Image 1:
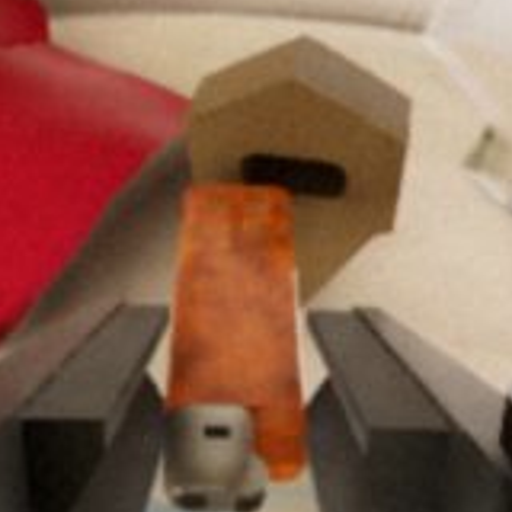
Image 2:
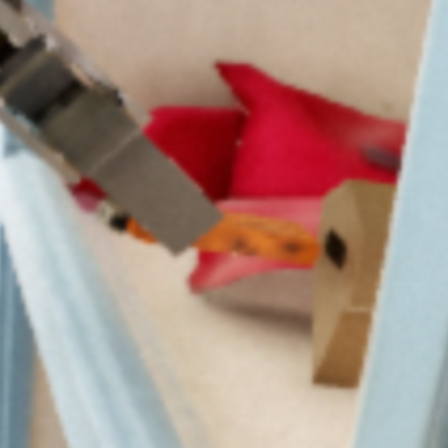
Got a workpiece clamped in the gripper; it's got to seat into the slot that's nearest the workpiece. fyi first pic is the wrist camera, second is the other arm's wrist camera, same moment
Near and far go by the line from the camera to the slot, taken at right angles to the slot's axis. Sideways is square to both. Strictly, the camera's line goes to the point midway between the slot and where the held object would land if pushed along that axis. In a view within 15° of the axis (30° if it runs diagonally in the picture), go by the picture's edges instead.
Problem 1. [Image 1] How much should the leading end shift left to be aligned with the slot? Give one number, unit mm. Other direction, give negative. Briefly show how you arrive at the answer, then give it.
Leading end at x=237, y=201, slot at x=293, y=176
Gap along the axis ≈ 7.8 mm
Pushed straight in, it lands at x=244, y=179
Its miss has a component of 45.9 px left
Scale that way ≈ 4.31 px/mm
Offset = 45.9 / 4.31 = 10.6 mm
Answer: -10.6
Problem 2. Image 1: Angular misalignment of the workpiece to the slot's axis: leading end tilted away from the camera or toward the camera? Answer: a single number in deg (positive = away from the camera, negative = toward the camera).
11
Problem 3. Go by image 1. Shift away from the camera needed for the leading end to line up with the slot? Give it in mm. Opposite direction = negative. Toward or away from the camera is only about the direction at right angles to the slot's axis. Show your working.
Image 1: leading end at x=237, y=201, slot at x=293, y=176
Image 2: leading end at x=305, y=243, slot at x=335, y=249
Let g be the gap along the axis, d the offset away from image 1's camera, and s the offset to the right in image 1
s ≈ -10.7 mm
In image 1 it looks 8.9 mm out along the axis: 0.68 g + 0.74 d + 0.04 s = 8.9
In image 2 it looks 11.0 mm out along the axis: 0.95 g + 0.15 d - 0.26 s = 11.0
Solving: g = 7.8 mm, d = 5.4 mm
Answer: -5.4
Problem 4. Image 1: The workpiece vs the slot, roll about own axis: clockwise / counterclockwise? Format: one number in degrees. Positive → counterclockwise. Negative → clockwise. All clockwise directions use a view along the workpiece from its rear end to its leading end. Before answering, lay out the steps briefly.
Across its leading end, its midline runs from x=184, y=200 to x=288, y=203
Matched to the slot, that would run from x=185, y=203 to x=289, y=199
So it's rolled about 5° clockwise
Answer: -5
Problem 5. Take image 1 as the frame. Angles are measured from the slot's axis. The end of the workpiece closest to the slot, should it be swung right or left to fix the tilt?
It should be swung right.
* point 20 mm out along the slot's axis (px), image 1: x=277, y=236
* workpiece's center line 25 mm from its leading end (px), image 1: x=236, y=273
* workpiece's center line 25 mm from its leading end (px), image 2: x=244, y=234
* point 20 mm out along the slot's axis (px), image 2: x=281, y=243
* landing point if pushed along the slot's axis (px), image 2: x=325, y=246
